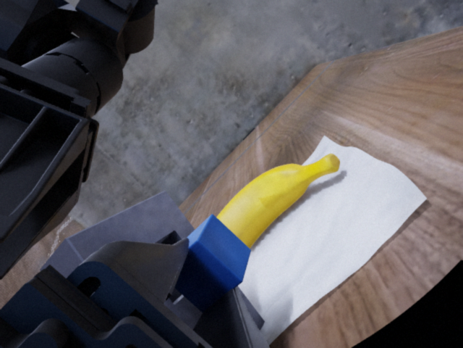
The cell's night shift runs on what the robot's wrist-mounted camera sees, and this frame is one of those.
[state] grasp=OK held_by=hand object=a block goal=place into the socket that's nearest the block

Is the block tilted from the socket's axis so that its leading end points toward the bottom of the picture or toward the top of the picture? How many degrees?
down, 3°
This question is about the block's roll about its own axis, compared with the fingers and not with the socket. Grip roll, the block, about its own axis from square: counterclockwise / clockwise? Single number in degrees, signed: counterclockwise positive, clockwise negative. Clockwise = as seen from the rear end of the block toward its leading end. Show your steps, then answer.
Across its leading end, its midline runs from (169, 258) to (210, 295)
Square in the fingers, that would run from (169, 258) to (210, 295)
So it's rolled about 0°
Final answer: 0
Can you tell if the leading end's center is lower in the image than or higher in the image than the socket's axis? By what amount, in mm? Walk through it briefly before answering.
Leading end at (190, 277), socket at (174, 264)
Gap along the axis ≈ 5.5 mm
Pushed straight in, it lands at (183, 282)
Its miss has a component of 19.3 px toward the bottom of the picture
Scale that way ≈ 2.13 px/mm
Offset = 19.3 / 2.13 = 9.1 mm
Final answer: lower, 9.1 mm
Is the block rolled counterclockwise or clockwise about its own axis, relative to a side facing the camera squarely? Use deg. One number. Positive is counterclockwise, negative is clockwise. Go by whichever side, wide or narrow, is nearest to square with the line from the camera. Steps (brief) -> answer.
Across its leading end, its midline runs from (169, 258) to (210, 295)
Square to the camera, that would run from (172, 255) to (207, 299)
So it's rolled about 14° counterclockwise
Final answer: 14
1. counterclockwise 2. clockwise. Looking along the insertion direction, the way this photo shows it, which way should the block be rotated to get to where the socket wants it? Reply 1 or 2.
2
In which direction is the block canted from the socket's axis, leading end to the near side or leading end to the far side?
near side
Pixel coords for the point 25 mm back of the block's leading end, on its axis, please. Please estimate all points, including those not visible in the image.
(225, 246)
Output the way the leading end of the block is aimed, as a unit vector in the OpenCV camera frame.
[-0.67, 0.65, 0.37]
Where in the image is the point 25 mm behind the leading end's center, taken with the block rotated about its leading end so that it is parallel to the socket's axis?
(223, 252)
